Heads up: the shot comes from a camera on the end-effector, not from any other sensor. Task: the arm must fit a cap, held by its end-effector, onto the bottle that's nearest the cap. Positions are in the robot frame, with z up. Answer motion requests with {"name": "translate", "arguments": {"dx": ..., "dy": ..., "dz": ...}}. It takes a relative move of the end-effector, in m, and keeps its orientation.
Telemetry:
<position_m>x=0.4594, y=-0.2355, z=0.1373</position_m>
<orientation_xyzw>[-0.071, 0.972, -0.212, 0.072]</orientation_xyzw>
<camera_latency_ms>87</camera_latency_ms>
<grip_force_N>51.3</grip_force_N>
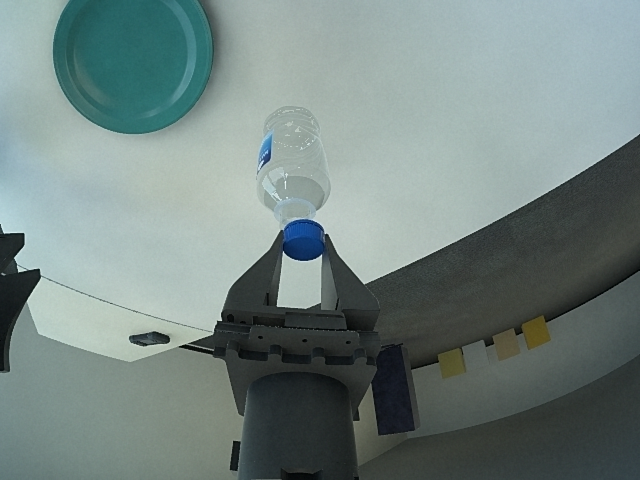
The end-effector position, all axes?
x=0.4594, y=-0.2355, z=0.1373
